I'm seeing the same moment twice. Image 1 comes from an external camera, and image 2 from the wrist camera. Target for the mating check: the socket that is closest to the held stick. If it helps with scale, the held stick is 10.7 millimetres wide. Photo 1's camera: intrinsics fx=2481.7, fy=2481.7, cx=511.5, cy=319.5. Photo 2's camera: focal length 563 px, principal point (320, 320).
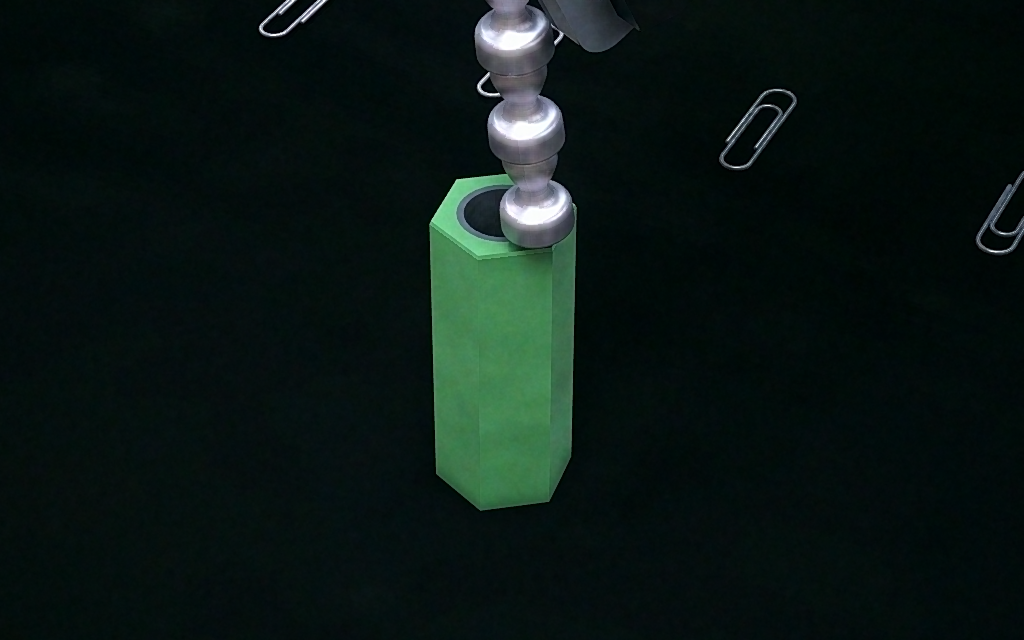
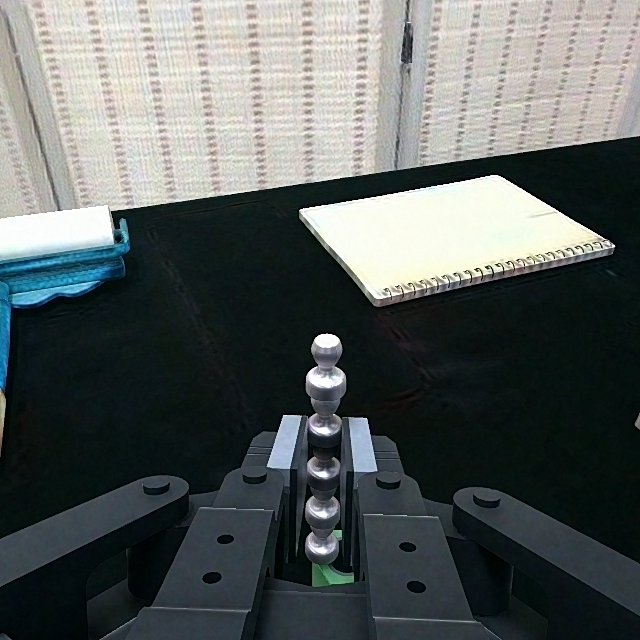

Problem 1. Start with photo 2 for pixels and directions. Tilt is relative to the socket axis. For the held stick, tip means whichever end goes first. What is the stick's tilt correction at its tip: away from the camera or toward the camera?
The tip needs 7° away from the camera.
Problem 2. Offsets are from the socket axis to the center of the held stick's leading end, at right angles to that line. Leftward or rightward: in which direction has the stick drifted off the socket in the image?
Leftward
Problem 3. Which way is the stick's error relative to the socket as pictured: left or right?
Left
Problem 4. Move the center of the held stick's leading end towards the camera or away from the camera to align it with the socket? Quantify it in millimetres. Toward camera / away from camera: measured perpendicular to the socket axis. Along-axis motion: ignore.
0.5 mm away
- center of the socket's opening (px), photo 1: (503, 212)
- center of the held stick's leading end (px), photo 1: (538, 224)
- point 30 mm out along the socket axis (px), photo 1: (502, 42)
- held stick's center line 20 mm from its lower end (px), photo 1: (524, 118)
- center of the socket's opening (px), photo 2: (346, 555)
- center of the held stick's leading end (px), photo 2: (321, 551)
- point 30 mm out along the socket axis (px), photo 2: (350, 498)
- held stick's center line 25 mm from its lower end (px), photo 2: (323, 494)
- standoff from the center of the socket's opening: 2.5 mm
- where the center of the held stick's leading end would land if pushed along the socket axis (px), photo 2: (321, 555)
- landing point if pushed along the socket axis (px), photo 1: (538, 238)
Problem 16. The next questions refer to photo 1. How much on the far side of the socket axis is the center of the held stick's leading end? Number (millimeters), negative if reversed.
-6.1
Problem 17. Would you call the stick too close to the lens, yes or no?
Yes
